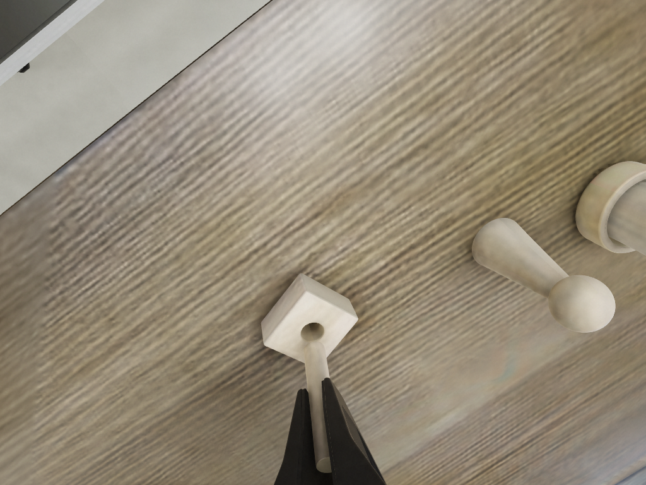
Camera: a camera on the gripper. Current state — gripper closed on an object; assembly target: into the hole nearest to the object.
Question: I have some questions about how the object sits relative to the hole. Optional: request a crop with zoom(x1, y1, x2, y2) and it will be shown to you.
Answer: zoom(230, 290, 370, 430)
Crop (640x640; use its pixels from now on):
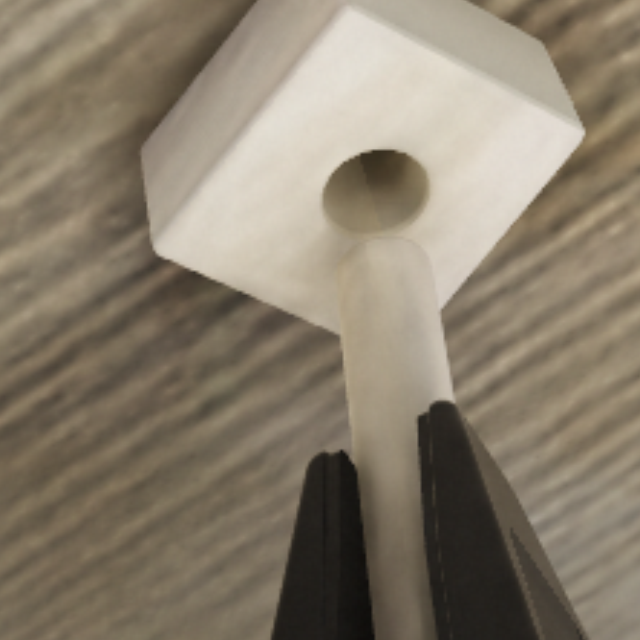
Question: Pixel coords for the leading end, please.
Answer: [382, 268]
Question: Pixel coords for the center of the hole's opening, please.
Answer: [376, 197]
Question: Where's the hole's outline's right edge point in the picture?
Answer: [428, 180]
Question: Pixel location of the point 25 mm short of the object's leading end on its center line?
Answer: [418, 503]
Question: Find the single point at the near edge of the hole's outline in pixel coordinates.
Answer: [364, 155]
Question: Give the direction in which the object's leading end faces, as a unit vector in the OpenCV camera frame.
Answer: [-0.13, -0.52, 0.84]
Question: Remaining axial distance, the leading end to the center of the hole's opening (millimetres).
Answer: 3.5 mm
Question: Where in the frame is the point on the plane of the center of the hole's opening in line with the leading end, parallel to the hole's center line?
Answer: [375, 243]
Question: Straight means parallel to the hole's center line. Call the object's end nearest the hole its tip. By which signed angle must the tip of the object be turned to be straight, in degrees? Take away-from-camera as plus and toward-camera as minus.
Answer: +5°
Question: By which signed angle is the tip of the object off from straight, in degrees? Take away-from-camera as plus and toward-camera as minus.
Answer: -5°
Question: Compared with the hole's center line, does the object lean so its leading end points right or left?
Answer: right
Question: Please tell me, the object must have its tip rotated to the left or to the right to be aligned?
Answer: To the left.
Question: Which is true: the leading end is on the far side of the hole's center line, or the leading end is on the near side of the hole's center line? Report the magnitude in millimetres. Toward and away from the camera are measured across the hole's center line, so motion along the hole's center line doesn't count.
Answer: far side, 5.1 mm
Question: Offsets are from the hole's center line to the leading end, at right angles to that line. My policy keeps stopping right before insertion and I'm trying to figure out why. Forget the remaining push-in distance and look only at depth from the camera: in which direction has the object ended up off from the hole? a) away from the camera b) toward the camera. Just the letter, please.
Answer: a
